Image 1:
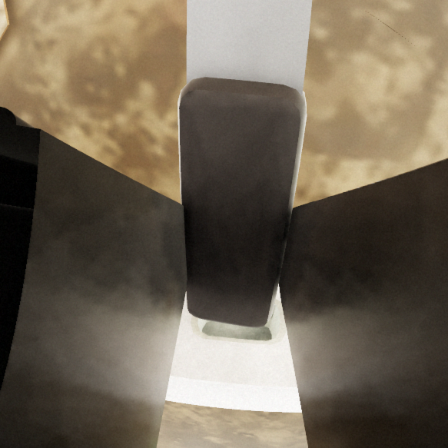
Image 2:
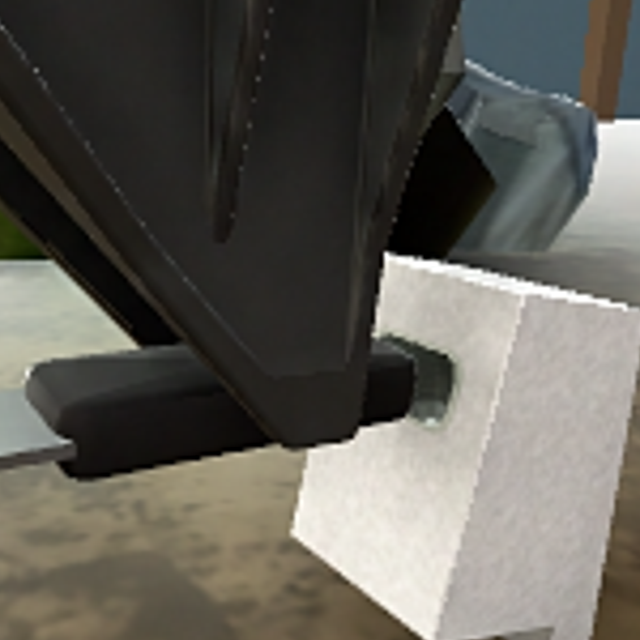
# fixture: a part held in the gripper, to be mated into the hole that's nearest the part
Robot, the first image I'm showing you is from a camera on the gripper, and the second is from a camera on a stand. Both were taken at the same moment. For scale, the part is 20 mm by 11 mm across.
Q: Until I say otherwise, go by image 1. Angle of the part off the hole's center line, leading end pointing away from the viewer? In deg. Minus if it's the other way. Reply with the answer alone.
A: -10
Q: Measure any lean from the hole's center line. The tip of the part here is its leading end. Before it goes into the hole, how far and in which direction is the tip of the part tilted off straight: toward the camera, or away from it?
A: 10° toward the camera
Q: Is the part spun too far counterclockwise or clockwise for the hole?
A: Clockwise
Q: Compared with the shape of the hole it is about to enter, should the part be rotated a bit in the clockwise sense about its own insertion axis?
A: No
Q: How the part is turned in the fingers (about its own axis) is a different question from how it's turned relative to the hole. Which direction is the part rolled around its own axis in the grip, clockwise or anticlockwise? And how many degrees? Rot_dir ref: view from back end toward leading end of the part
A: Clockwise, 10 deg
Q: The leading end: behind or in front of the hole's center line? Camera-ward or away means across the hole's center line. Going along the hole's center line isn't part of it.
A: In front
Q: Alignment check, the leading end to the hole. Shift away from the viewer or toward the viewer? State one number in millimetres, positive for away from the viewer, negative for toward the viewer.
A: 2
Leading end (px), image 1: (229, 310)
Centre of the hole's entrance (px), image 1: (239, 318)
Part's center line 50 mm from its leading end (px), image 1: (242, 114)
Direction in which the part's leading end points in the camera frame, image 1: [-0.04, 0.88, 0.47]
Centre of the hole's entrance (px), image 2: (408, 378)
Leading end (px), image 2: (386, 368)
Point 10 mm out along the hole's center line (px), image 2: (362, 375)
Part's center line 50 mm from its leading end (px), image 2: (85, 415)
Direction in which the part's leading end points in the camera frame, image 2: [0.84, -0.16, 0.52]
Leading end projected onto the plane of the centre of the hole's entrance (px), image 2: (421, 371)
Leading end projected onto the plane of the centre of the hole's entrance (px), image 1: (228, 323)
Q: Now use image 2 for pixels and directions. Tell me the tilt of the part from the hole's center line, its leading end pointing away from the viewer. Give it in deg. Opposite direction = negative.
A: -2
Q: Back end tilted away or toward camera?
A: away
